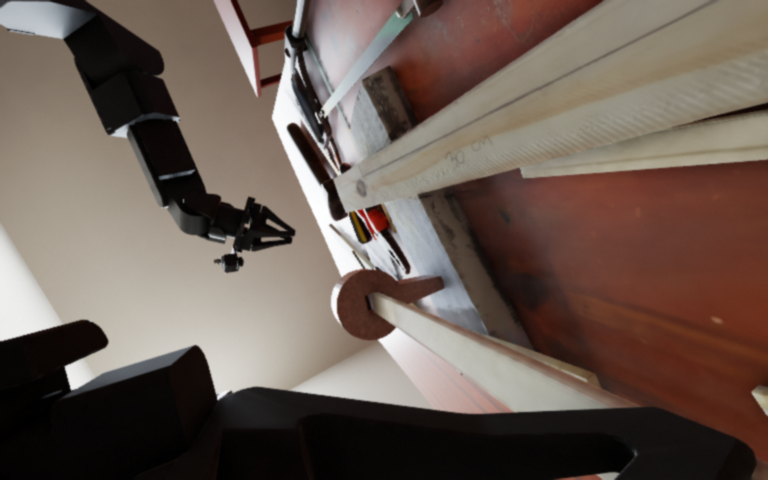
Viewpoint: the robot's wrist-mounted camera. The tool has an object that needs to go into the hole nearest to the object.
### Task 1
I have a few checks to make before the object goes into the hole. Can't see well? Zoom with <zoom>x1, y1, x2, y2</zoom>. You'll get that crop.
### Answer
<zoom>320, 260, 420, 360</zoom>
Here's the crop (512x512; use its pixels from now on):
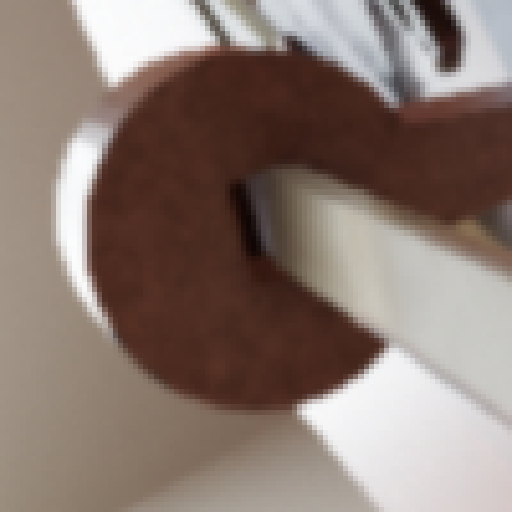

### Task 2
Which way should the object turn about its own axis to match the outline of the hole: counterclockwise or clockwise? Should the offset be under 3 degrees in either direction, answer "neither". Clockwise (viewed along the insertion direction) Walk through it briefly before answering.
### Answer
Across its leading end, its midline runs from (283, 166) to (292, 263)
Matched to the hole, that would run from (275, 168) to (300, 261)
So it's rolled about 10° clockwise
Answer: counterclockwise

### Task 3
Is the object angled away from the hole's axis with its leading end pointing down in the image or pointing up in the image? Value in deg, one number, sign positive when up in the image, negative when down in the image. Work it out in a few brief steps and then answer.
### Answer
Leading end at (287, 214)
50 mm back along its center line: (357, 255)
If it were straight, that would be at (368, 249)
The difference has a component of 6.4 px down in the image
At about 7.11 px/mm, that's 6.4 / 7.11 = 0.9 mm
Its back end leans asin(0.9 / 50) = 1° that way, so its leading end points up in the image
Answer: 1

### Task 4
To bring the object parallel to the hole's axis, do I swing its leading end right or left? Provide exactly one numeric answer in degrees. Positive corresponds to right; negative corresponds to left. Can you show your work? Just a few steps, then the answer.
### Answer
Leading end at (287, 214)
50 mm back along its center line: (357, 255)
If it were straight, that would be at (368, 249)
The difference has a component of 10.8 px left
At about 6.77 px/mm, that's 10.8 / 6.77 = 1.6 mm
Its back end leans asin(1.6 / 50) = 2° that way, so its leading end points right
Answer: -2
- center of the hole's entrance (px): (264, 228)
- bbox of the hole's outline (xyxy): [230, 172, 299, 284]
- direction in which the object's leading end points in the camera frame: [-0.22, 0.06, 0.97]
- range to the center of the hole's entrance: 30.7 cm

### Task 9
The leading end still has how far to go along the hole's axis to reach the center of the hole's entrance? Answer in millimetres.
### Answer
Unclear from nearly end-on: probably 0 to 17 mm. A look from the side would settle it.
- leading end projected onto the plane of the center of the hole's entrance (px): (287, 214)
